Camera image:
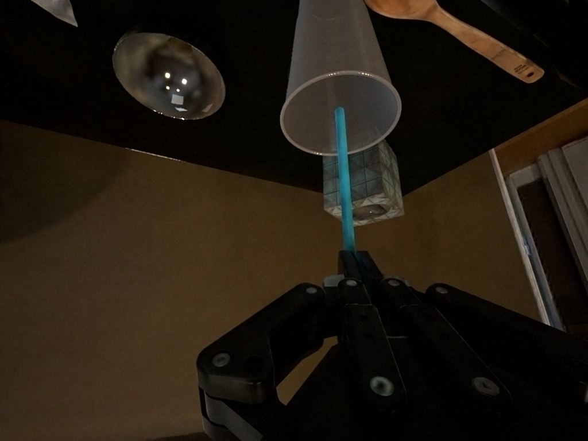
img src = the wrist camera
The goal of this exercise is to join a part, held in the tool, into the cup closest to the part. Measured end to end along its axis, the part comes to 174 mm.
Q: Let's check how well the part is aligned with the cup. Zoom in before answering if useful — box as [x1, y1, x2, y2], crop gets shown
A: [240, 0, 470, 230]
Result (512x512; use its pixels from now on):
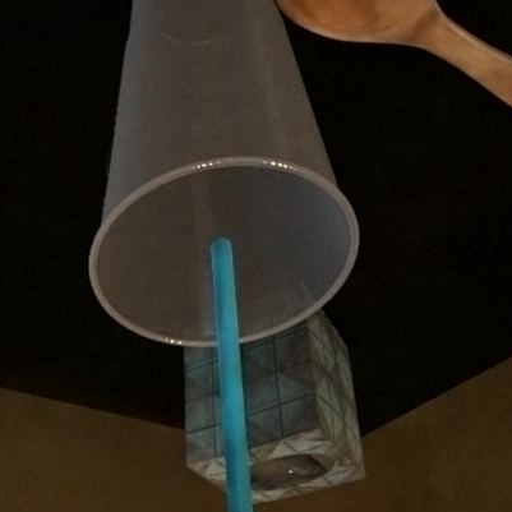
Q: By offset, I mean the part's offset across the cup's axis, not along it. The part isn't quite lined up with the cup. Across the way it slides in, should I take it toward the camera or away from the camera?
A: away
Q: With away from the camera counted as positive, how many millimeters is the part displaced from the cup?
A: -16 mm
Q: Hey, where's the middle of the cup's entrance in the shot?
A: (220, 271)
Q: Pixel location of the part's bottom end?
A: (220, 243)
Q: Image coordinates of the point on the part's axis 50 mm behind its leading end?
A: (229, 366)
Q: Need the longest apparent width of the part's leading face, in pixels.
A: 20 px
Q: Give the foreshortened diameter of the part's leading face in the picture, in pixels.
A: 14 px
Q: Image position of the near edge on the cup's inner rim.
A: (211, 168)
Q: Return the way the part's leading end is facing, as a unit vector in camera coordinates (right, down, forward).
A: [0.00, -0.93, 0.38]
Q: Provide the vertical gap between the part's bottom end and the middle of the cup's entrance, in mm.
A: 1 mm
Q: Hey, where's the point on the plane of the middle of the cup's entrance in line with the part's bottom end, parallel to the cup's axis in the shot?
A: (220, 240)
